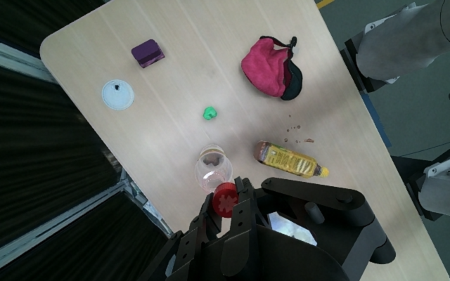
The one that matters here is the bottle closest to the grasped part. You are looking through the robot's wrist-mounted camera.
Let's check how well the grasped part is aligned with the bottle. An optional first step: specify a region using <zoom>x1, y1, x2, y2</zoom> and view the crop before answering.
<zoom>180, 160, 280, 260</zoom>
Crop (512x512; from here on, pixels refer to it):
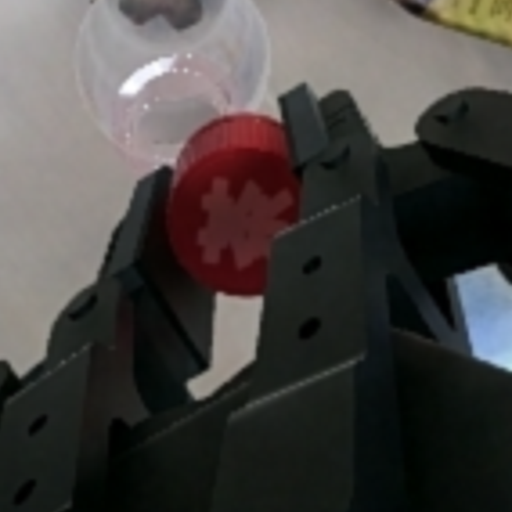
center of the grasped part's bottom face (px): (245, 183)

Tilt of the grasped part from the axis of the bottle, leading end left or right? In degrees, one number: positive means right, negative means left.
7

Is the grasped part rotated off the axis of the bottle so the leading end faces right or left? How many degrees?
right, 7°
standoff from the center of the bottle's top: 14 mm
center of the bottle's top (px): (181, 146)

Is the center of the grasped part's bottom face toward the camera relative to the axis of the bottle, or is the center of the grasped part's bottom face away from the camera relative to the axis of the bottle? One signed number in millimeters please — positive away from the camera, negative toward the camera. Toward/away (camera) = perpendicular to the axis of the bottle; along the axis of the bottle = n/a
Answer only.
4
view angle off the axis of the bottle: 23°
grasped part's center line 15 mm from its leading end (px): (246, 222)
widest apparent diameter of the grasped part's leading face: 145 px
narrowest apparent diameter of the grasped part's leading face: 140 px
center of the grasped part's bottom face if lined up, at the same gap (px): (184, 175)

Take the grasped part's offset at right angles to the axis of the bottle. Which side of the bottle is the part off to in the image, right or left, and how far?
Right, 12 mm
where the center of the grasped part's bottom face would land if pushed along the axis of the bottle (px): (237, 153)
